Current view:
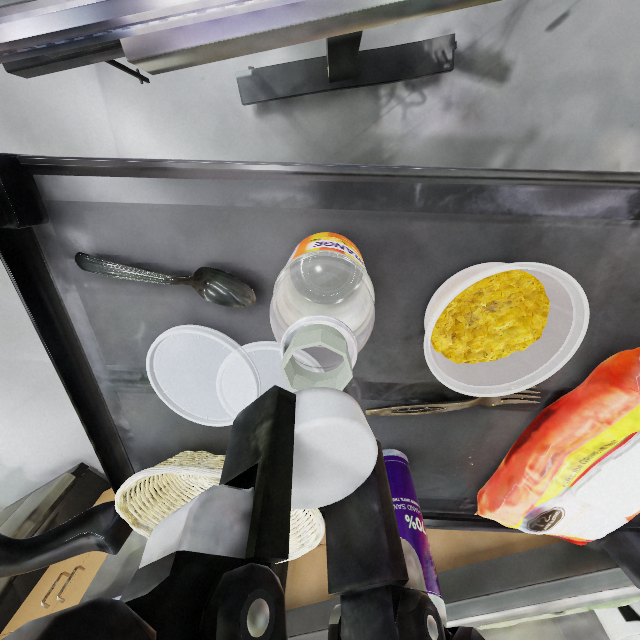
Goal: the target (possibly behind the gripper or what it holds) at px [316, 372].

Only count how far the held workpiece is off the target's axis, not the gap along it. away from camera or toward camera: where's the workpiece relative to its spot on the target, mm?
away from camera, 2 mm
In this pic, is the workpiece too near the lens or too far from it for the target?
Too far
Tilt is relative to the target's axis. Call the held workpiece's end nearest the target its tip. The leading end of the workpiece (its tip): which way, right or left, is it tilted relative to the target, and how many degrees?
Left, 16°
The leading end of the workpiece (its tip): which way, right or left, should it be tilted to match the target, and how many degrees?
Right, 16°
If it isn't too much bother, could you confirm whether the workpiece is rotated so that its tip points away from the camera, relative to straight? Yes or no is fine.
Yes
